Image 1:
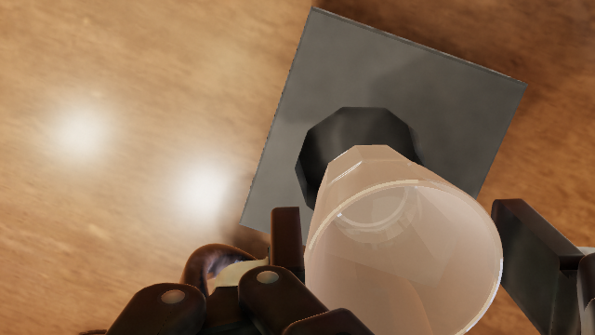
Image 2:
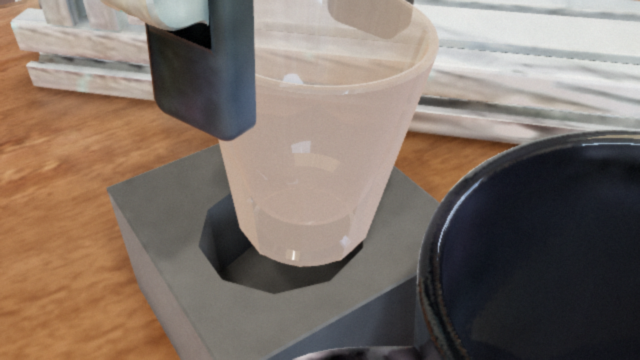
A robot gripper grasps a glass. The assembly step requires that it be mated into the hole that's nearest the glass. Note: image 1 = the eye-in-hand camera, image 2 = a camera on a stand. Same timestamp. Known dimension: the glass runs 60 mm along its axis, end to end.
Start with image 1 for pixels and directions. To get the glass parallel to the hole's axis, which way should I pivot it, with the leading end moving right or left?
Right
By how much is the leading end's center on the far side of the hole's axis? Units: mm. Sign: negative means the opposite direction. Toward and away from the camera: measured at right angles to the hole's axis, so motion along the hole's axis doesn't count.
6.6
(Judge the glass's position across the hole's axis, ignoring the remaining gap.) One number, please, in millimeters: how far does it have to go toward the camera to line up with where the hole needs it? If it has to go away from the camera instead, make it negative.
+6.6 mm
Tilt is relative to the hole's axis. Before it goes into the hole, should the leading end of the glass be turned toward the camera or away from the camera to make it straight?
away
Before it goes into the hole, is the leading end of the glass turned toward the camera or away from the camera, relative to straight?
toward
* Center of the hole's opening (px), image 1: (361, 169)
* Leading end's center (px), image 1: (367, 189)
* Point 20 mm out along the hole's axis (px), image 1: (365, 186)
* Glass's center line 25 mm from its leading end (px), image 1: (380, 218)
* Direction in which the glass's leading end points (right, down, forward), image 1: [-0.05, -0.34, 0.94]
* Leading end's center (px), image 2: (303, 222)
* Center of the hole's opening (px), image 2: (282, 228)
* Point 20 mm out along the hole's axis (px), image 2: (277, 174)
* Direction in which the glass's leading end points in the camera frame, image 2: [-0.07, 0.77, 0.64]
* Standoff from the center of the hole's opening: 4.0 mm
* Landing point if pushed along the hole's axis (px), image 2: (304, 232)
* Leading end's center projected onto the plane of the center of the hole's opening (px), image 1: (366, 186)
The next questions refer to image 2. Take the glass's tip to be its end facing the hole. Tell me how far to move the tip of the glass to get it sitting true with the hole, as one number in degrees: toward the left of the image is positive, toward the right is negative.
-6°
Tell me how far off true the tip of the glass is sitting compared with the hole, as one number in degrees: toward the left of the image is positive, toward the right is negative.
6°
